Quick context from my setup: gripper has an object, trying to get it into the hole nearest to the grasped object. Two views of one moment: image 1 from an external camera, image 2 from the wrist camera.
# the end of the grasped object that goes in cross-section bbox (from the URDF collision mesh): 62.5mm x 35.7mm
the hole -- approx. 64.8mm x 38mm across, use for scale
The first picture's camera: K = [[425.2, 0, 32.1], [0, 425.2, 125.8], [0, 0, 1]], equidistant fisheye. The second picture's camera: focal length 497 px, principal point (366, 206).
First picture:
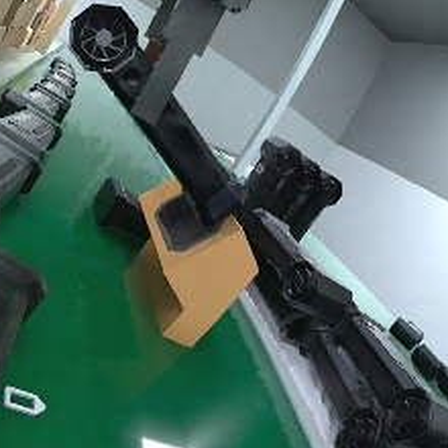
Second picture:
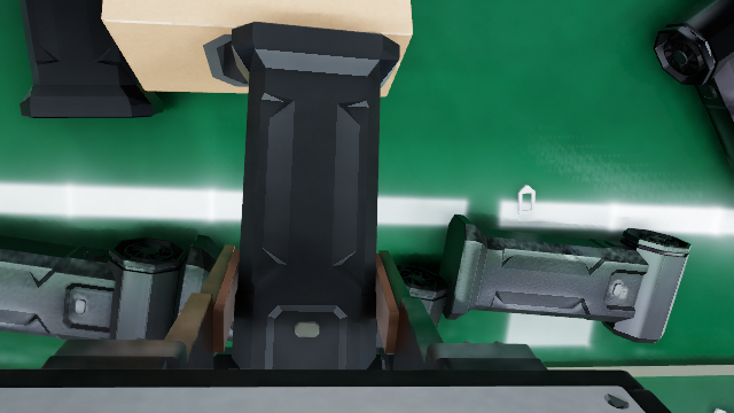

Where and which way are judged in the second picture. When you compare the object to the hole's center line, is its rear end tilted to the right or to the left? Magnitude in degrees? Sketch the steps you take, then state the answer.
Leading end at (316, 47)
50 mm back along its center line: (311, 172)
If it were straight, that would be at (319, 168)
The difference has a component of 7.9 px to the left
At about 2.67 px/mm, that's 7.9 / 2.67 = 3.0 mm
Its rear end leans asin(3.0 / 50) = 3° that way, so its leading end points to the right
Answer: left, 3°
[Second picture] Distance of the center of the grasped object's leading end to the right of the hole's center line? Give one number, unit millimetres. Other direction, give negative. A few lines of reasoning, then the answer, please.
Leading end at (316, 47), hole at (296, 65)
Gap along the axis ≈ 5.6 mm
Pushed straight in, it lands at (316, 34)
Its miss has a component of 20.6 px to the right
Scale that way ≈ 2.41 px/mm
Offset = 20.6 / 2.41 = 8.5 mm
Answer: 8.5
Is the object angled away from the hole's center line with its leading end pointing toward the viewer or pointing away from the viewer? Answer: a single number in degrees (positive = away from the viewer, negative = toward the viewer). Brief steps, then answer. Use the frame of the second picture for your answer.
If it were straight, the object would be seen about 59° from end-on
It's seen about 66° from end-on
Its rear end leans 66 - 59 = 7° away from the viewer, so its leading end points toward the viewer
Answer: -7
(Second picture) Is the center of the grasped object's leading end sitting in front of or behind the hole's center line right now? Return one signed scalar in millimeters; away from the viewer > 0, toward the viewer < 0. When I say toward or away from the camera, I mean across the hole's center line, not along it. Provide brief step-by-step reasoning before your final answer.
The second picture: leading end at (316, 47), hole at (296, 65)
The first picture: leading end at (216, 198), hole at (186, 216)
Let g be the gap along the axis, d the offset away from the second picture's camera, and s the offset to the right in the second picture
s ≈ 8.6 mm
In the second picture it looks -6.8 mm out along the axis: 0.87 g + 0.49 d - 0.01 s = -6.8
In the first picture it looks 24.3 mm across the axis (right is positive): -1.0 d + 0.06 s = 24.3
Solving: g = 5.7 mm, d = -23.8 mm
Answer: -23.8
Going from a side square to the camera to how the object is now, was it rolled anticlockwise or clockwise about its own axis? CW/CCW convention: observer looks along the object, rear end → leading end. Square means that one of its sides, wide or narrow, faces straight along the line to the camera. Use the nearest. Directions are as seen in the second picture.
clockwise
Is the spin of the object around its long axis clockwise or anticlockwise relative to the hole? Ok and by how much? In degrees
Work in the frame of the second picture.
0°
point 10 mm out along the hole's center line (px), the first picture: (181, 205)
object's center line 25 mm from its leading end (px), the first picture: (198, 171)
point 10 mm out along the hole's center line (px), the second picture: (296, 85)
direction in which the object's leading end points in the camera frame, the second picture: [0.03, -0.99, 0.11]
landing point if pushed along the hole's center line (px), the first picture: (219, 204)
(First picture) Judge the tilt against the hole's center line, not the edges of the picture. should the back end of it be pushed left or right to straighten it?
right
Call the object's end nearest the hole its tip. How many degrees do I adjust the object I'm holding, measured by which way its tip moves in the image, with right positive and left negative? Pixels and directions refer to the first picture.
-8°
